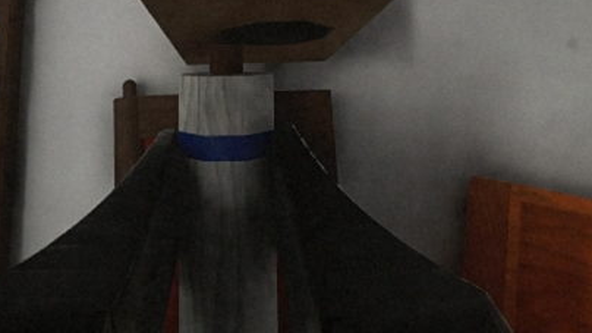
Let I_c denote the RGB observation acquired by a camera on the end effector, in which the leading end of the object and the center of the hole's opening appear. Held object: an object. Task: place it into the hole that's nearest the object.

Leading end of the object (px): (226, 43)
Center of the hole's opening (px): (276, 34)
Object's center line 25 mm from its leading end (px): (227, 138)
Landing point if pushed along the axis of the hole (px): (225, 37)
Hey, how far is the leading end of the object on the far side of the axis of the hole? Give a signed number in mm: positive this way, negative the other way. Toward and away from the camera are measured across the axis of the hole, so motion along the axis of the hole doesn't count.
1.8
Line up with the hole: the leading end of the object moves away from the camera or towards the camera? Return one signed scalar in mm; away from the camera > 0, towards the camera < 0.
-1.8
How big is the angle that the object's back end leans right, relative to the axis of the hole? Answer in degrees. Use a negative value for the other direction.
-1
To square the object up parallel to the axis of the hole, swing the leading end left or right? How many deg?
1° left
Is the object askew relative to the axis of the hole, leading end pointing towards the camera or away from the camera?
Towards
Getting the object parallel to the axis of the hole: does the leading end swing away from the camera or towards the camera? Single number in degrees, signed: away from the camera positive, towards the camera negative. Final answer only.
10
